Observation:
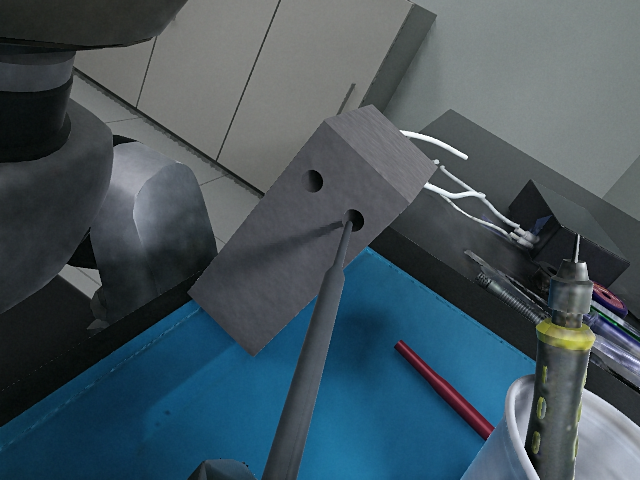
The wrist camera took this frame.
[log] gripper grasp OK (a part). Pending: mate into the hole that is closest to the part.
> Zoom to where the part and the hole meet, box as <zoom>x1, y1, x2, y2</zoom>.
<zoom>290, 180, 390, 280</zoom>
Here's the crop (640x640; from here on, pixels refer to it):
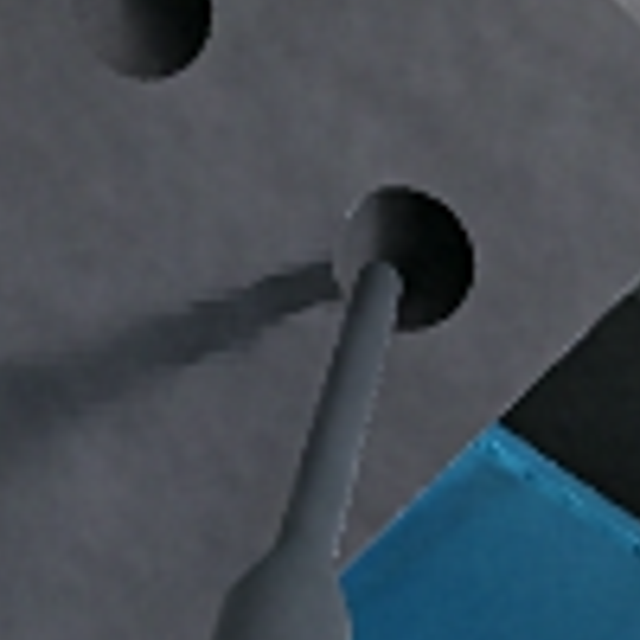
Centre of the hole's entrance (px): (402, 259)
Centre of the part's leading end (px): (378, 282)
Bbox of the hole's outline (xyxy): [330, 187, 474, 330]
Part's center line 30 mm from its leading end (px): (294, 588)
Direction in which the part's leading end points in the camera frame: [0.17, -0.47, 0.86]
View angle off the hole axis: 25°
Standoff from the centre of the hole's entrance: 4.0 mm
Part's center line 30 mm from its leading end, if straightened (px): (166, 489)
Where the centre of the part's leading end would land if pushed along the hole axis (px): (401, 260)
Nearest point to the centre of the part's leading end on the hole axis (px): (378, 281)
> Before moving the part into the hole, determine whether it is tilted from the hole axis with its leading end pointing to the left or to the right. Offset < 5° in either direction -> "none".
Left
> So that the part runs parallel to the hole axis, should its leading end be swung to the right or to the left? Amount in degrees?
Right, 11°
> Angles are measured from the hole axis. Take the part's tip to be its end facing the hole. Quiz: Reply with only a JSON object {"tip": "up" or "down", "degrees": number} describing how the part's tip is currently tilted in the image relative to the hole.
{"tip": "up", "degrees": 8}
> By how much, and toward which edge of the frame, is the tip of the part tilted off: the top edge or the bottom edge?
8° toward the top edge
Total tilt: 14°
